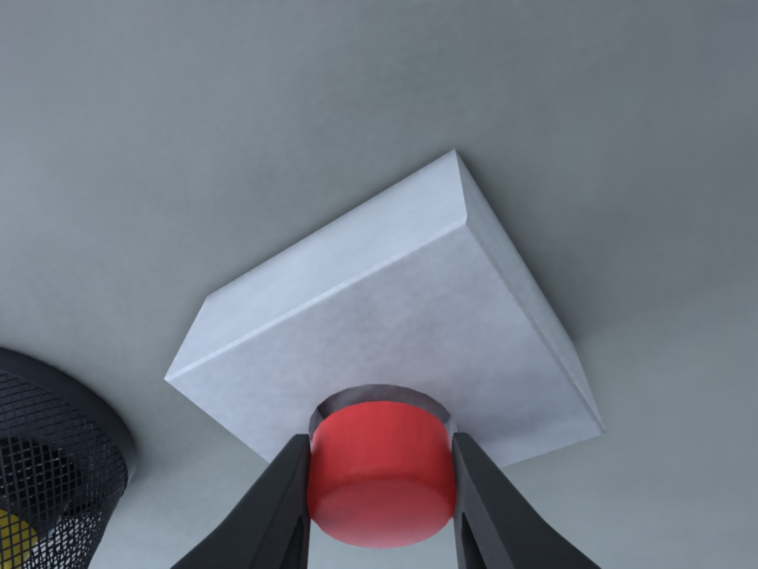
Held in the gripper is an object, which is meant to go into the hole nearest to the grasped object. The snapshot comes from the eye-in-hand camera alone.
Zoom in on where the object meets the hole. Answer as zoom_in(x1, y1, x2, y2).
zoom_in(220, 309, 480, 569)
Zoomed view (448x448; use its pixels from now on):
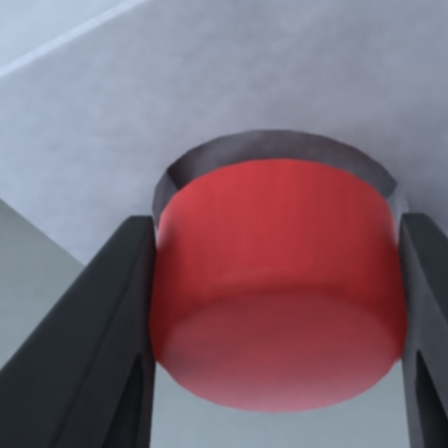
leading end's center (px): [277, 236]
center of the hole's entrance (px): [279, 218]
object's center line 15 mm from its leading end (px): [278, 348]
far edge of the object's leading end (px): [273, 302]
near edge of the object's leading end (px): [281, 158]
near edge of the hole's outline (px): [284, 129]
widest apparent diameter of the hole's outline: 257 px
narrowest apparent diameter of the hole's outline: 164 px
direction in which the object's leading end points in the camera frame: [-0.01, -0.61, 0.79]
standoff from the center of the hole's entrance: 3 mm
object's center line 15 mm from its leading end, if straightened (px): [270, 346]
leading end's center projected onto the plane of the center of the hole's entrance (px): [278, 215]
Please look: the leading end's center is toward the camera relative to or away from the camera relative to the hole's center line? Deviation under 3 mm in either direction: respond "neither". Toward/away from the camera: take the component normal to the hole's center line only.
neither
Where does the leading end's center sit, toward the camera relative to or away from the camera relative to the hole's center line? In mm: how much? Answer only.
toward, 1 mm
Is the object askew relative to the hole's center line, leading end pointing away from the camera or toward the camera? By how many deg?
toward, 1°
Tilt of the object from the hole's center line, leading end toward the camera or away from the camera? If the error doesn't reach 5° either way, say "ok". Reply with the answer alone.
ok
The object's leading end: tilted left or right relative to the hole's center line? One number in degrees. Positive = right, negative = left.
-4
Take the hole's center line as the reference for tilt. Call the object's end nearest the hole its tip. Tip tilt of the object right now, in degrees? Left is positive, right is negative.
+4°
